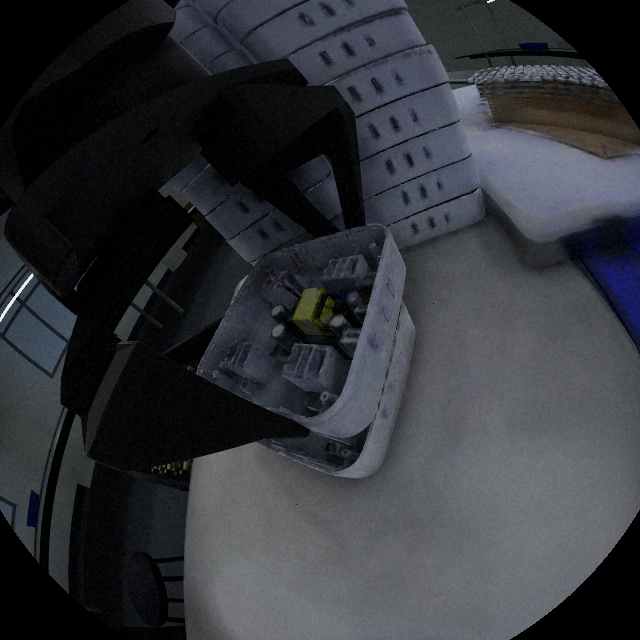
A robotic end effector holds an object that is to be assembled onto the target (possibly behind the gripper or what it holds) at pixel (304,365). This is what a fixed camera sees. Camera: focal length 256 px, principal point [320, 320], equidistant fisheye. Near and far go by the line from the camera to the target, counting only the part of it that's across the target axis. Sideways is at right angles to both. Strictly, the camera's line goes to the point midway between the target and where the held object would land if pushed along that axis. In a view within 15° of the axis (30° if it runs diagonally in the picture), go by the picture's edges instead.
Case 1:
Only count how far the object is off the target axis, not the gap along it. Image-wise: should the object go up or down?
Down
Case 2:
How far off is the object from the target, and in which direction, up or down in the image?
14.1 mm up
